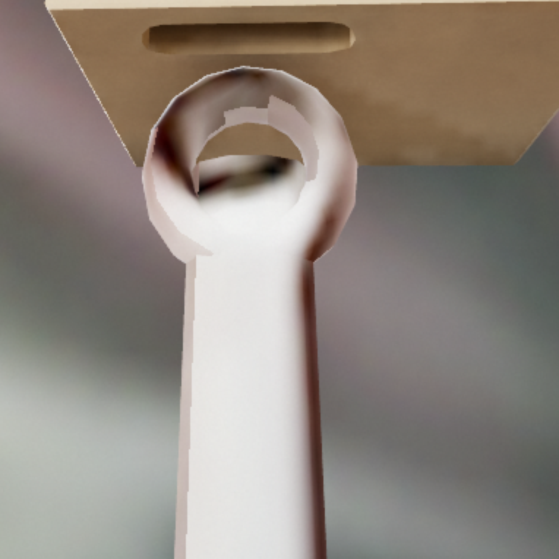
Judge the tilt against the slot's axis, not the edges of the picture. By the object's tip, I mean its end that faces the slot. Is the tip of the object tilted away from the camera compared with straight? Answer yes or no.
yes

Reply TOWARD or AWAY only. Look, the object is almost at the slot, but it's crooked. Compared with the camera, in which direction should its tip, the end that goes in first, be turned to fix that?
TOWARD

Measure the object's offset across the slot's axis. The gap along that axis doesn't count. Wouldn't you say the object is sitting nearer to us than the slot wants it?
No
